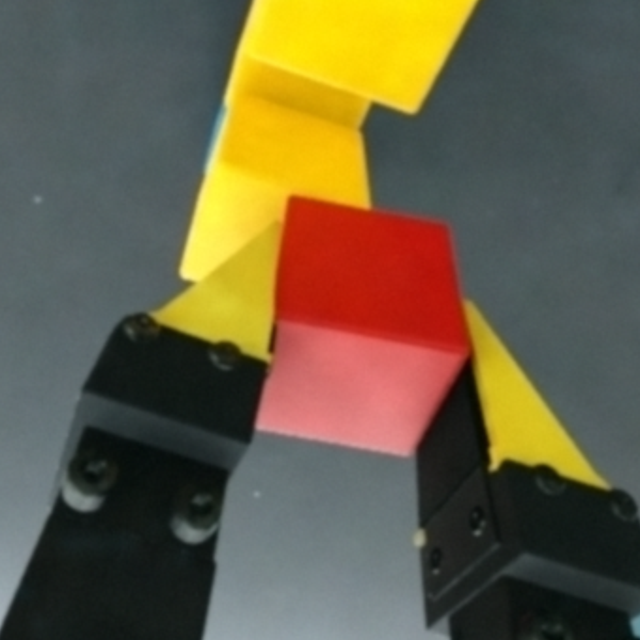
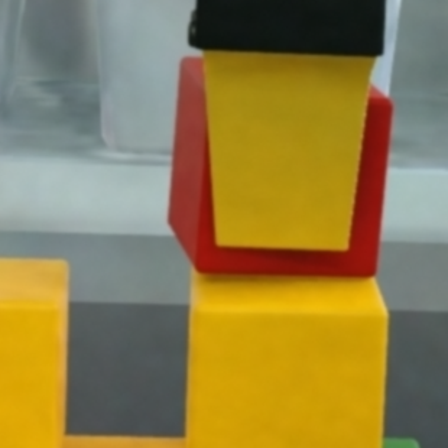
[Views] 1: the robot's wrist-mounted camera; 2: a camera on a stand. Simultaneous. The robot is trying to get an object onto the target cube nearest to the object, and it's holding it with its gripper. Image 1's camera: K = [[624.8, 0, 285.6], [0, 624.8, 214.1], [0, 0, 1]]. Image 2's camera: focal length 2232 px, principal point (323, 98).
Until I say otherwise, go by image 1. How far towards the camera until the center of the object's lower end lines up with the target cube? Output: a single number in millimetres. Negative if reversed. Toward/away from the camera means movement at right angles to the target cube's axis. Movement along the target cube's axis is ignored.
3

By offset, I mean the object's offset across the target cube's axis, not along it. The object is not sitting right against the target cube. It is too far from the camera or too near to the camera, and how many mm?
Too far from the camera, by 3 mm.

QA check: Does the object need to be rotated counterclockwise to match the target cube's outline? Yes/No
No

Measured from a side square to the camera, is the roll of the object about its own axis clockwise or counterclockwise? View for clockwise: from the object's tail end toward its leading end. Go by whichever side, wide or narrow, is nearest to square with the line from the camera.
clockwise

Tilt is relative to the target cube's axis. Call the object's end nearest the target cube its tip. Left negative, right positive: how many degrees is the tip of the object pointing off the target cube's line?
3°

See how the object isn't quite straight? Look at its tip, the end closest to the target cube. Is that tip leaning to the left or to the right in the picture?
Right

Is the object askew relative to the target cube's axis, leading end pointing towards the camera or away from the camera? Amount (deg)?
towards, 2 degrees

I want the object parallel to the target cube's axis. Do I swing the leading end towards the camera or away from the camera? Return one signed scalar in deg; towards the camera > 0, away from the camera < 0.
-2
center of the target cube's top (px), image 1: (271, 245)
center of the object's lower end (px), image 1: (350, 265)
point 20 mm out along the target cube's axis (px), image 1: (264, 321)
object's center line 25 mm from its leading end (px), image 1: (348, 368)
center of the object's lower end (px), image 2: (268, 251)
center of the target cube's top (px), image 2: (286, 284)
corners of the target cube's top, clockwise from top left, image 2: (190, 260), (372, 265), (389, 310), (192, 305)
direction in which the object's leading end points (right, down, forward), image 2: [-0.09, 0.98, 0.20]
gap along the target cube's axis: 2 mm
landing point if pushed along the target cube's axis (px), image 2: (268, 261)
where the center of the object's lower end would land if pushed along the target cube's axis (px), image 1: (349, 259)
